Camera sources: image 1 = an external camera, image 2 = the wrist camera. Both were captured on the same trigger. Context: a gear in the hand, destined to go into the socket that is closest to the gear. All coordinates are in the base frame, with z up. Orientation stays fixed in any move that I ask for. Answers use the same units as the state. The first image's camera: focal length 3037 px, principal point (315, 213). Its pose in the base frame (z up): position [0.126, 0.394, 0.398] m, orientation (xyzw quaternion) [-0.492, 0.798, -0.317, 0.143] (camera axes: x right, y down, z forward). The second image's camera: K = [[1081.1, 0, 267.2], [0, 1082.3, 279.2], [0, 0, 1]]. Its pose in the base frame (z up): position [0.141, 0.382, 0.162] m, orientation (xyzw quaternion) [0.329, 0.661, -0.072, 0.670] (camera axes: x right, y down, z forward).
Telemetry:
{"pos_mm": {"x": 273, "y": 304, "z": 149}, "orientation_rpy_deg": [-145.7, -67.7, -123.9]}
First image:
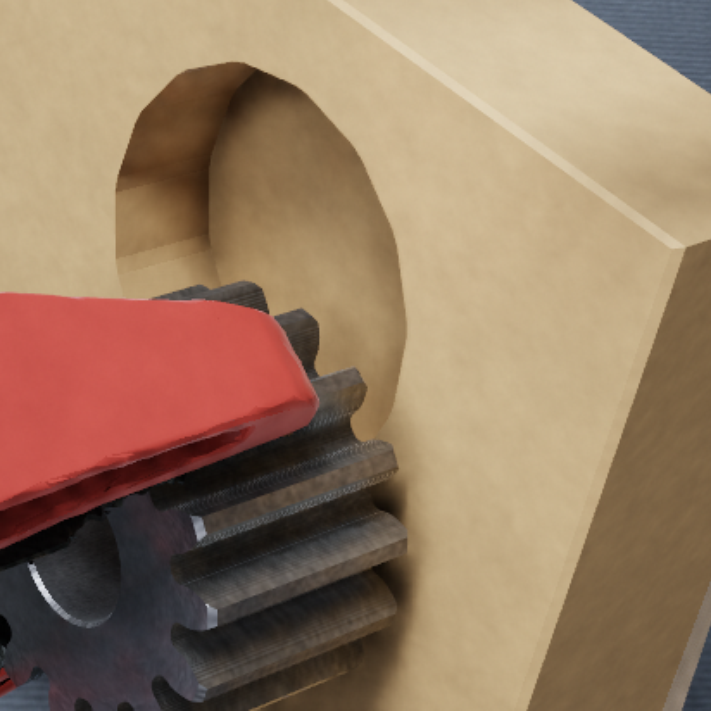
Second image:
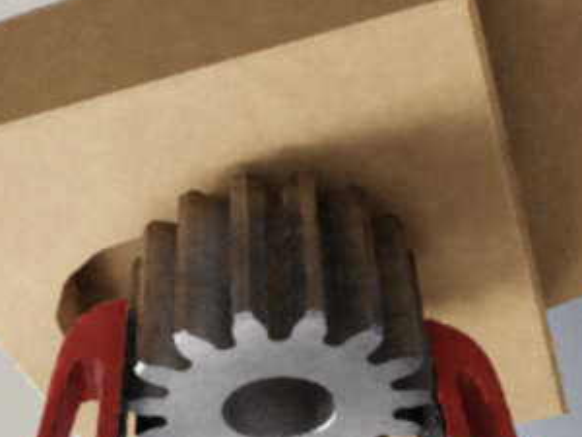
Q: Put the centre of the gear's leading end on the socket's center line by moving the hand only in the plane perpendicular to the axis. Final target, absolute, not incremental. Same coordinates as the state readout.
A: {"x": 287, "y": 301, "z": 164}
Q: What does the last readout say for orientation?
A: [-145.7, -67.7, -123.9]
